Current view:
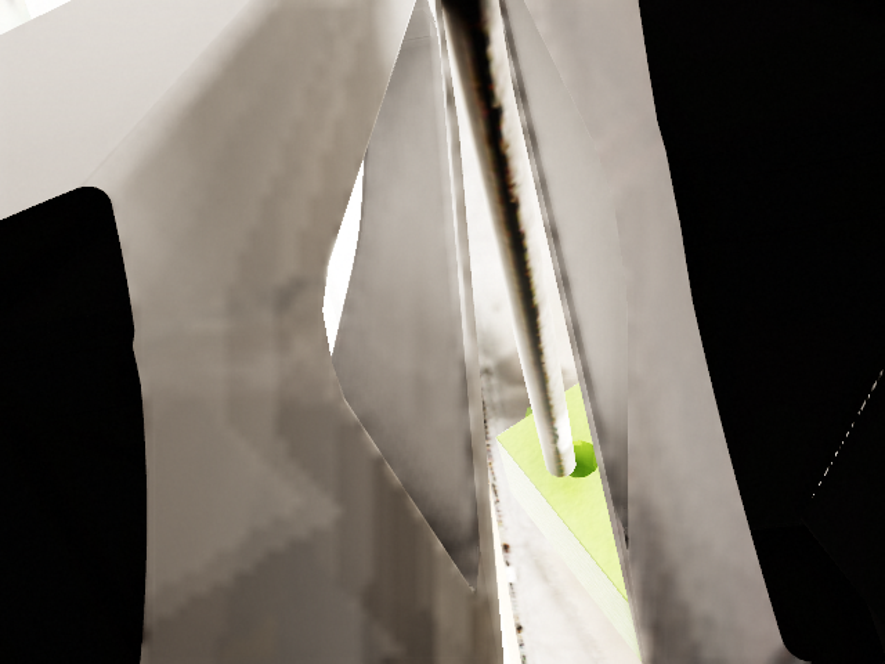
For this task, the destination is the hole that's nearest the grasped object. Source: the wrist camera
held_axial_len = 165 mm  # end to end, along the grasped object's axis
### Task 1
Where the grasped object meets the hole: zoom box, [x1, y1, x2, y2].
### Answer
[500, 390, 660, 550]
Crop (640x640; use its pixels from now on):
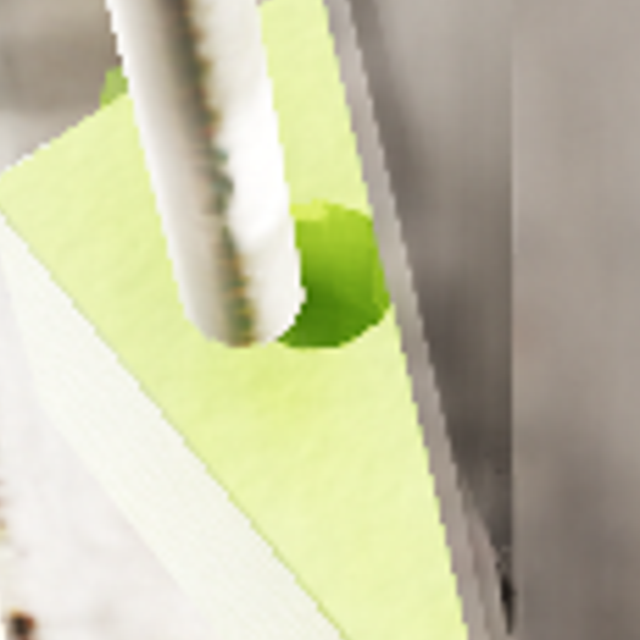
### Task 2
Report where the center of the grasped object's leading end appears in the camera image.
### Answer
(242, 292)
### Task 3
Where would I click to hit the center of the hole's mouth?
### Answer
(311, 274)
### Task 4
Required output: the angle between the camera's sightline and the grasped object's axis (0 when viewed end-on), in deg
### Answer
22
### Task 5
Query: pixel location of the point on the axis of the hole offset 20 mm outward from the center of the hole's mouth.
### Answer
(289, 104)
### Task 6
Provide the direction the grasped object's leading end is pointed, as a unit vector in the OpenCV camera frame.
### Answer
[0.20, 0.52, 0.83]
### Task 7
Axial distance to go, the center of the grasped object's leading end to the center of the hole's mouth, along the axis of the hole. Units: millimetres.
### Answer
8 mm
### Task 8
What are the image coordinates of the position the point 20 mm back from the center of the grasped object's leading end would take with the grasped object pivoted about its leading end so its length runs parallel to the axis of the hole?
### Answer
(212, 115)
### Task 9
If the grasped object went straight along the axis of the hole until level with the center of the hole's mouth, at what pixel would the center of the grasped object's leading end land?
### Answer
(253, 359)
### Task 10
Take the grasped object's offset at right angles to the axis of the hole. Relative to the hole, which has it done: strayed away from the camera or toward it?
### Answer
toward
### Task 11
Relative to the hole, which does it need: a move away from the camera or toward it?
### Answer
away
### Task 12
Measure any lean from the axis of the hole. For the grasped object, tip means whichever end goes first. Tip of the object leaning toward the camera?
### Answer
No
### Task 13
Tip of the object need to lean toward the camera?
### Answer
Yes
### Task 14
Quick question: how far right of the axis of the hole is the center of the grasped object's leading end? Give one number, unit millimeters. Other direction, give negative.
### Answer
-4
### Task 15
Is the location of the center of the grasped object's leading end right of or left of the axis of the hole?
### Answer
Left
